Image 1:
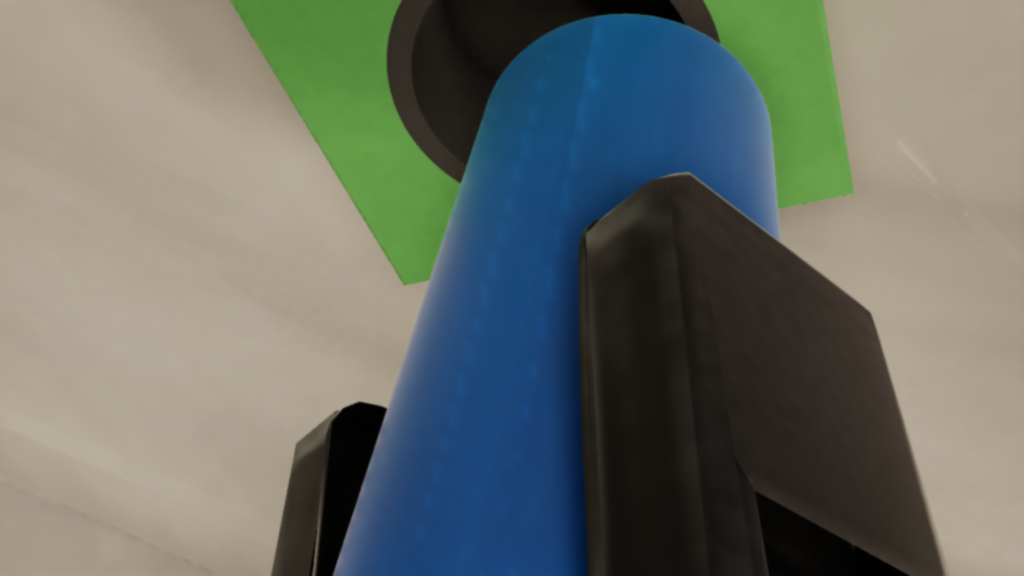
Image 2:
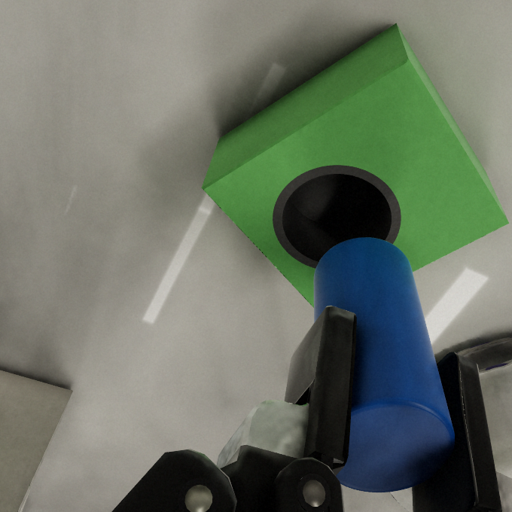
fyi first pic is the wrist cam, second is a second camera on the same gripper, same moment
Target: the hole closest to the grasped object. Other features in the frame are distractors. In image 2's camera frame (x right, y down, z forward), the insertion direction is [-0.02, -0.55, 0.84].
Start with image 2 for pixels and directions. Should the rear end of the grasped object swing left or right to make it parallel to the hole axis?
Left
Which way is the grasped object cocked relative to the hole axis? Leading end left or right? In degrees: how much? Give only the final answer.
2° left
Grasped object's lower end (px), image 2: (362, 277)
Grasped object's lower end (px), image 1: (624, 142)
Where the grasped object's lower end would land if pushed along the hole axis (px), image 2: (360, 239)
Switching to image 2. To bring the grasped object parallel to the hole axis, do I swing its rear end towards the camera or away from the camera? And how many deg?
3° away
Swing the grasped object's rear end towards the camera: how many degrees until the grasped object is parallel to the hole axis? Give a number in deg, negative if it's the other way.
-3
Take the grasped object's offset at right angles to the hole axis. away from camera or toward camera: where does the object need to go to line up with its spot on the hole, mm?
toward camera, 7.5 mm
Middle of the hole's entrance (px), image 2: (337, 221)
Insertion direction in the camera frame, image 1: [0.10, -0.70, 0.70]
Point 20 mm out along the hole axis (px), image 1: (538, 184)
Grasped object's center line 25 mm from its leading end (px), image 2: (370, 333)
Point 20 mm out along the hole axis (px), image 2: (337, 260)
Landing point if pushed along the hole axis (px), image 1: (627, 45)
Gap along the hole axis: 19.3 mm
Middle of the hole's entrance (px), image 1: (552, 82)
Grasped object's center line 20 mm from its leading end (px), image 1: (609, 268)
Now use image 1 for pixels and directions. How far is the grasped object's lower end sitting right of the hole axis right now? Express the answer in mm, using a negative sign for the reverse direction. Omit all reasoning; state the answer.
8.6
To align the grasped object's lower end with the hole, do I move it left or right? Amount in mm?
8.6 mm left
